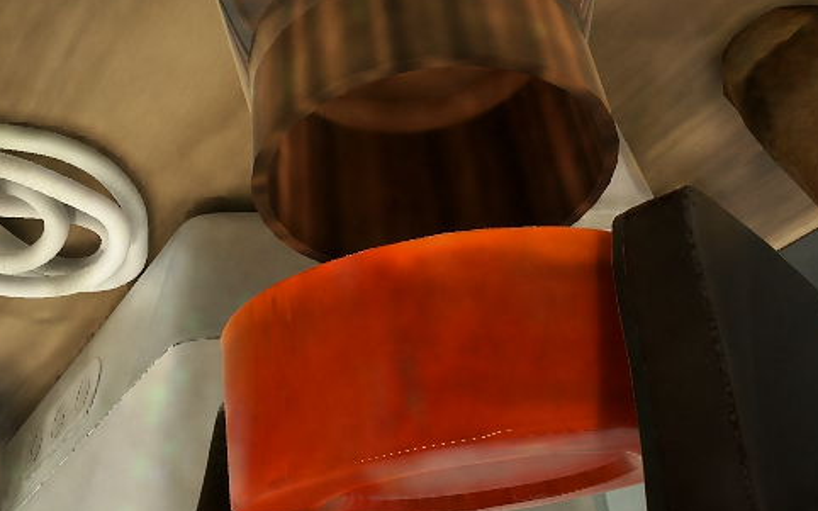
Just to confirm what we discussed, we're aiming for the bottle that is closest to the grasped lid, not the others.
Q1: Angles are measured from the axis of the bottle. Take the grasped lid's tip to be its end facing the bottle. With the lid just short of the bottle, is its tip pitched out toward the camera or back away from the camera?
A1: Out toward the camera

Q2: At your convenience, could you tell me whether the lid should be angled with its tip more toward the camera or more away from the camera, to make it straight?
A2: Away

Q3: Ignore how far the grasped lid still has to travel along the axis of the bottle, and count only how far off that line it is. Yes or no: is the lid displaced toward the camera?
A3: No

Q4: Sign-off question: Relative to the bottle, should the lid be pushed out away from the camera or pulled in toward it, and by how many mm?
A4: In toward the camera, 5.1 mm
